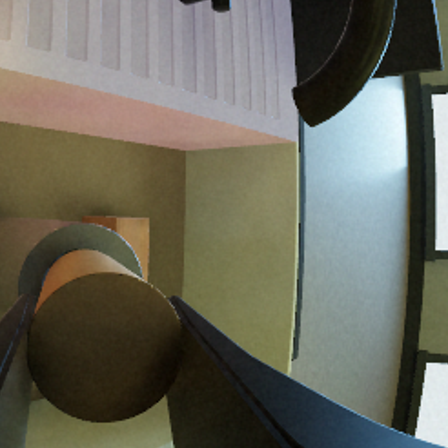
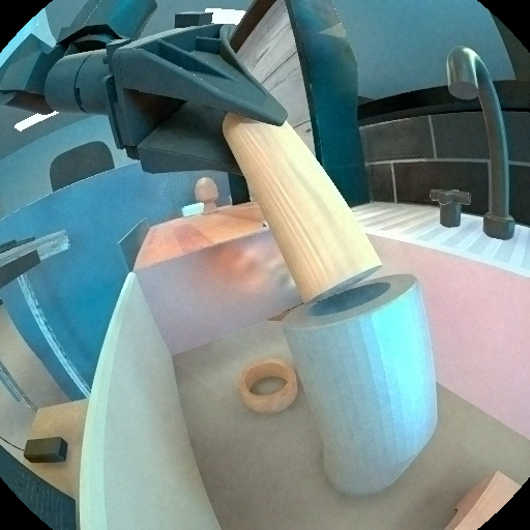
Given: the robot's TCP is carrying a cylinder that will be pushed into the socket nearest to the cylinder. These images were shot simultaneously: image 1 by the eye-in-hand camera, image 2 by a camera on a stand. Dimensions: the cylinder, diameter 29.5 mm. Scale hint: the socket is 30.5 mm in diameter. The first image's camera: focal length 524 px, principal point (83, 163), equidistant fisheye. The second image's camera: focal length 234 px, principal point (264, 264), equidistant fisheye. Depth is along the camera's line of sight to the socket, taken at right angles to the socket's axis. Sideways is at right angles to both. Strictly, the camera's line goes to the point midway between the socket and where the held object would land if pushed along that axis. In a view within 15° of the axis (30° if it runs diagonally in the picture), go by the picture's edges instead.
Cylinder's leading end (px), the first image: (85, 290)
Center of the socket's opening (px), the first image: (82, 289)
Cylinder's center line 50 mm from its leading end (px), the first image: (93, 314)
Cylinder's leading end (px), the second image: (344, 286)
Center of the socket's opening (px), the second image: (348, 298)
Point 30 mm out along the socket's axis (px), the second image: (318, 214)
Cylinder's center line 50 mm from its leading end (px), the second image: (284, 175)
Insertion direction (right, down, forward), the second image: [0.33, 0.94, -0.05]
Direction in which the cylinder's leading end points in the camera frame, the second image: [0.38, 0.87, -0.31]
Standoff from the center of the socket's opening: 4.2 mm
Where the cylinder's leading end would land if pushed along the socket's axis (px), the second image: (348, 297)
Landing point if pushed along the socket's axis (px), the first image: (81, 288)

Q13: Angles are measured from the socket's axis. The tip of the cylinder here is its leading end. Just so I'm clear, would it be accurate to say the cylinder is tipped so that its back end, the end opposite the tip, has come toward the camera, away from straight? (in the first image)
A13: Yes

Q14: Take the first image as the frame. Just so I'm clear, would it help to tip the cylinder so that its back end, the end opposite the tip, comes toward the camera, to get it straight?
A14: No

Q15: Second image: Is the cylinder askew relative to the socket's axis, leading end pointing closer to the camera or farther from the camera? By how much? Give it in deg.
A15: Closer, 13.6°

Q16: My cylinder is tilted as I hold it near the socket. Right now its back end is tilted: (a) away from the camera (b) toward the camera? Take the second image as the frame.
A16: a
